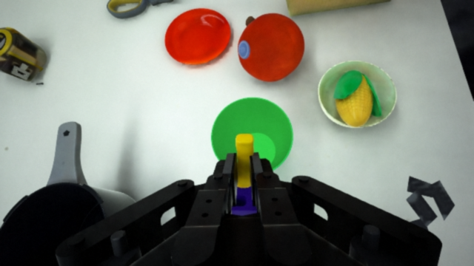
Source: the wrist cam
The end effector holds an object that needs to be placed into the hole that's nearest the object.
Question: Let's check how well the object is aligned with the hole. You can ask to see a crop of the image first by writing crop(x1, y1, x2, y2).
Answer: crop(190, 140, 290, 240)
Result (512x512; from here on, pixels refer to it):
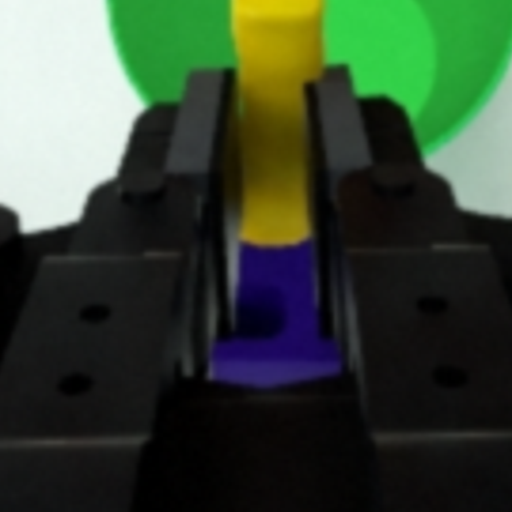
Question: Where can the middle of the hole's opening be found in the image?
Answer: (248, 311)
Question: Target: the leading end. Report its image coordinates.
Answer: (273, 225)
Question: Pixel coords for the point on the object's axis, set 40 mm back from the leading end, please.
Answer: (275, 51)
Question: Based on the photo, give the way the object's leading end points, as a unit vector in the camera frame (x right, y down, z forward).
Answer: [0.01, 0.75, 0.66]
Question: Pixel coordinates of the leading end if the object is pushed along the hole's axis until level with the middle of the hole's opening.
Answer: (271, 302)
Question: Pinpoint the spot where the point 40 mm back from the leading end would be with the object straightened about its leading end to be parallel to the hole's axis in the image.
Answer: (278, 56)
